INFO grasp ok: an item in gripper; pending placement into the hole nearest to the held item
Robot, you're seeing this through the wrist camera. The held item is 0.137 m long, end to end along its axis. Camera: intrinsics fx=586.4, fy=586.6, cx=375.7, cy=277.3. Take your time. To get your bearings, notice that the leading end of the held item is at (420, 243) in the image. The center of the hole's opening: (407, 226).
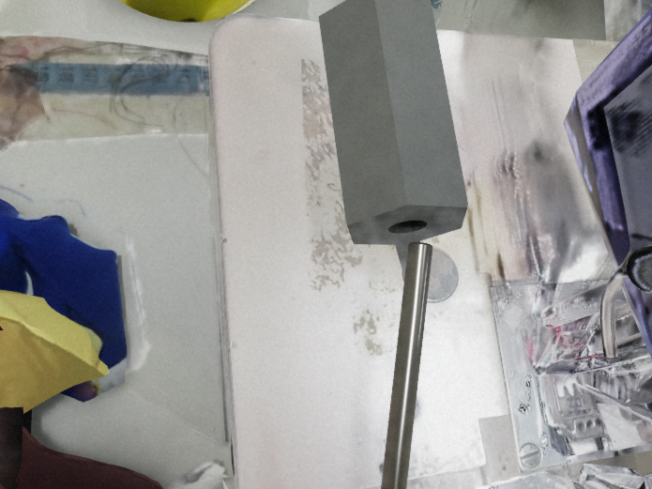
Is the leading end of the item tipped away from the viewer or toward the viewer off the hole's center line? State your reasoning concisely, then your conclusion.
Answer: If it were straight, the item would be seen about 75° from end-on
It's seen about 82° from end-on
Its tail end leans 82 - 75 = 7° away from the viewer, so its leading end points toward the viewer
Answer: toward
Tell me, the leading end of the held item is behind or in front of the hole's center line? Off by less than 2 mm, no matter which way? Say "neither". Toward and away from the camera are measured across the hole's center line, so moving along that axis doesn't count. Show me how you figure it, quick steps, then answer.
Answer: Leading end at (420, 243), hole at (407, 226)
Gap along the axis ≈ 2.8 mm
Pushed straight in, it lands at (418, 229)
Its miss has a component of 4.6 px away from the viewer
Scale that way ≈ 1.54 px/mm
Offset = 4.6 / 1.54 = 3.0 mm
Answer: behind
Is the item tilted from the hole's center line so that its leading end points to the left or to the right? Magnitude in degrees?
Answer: right, 15 degrees
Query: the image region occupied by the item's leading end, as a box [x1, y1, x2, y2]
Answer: [408, 241, 433, 245]
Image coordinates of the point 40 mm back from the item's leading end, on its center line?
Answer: (399, 456)
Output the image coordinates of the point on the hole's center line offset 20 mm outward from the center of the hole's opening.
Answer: (424, 332)
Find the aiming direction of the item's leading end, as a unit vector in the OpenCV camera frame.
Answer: [0.10, -0.99, 0.08]
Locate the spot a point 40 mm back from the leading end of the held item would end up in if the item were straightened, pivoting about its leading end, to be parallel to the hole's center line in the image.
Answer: (456, 460)
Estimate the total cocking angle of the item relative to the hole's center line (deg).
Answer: 16 degrees
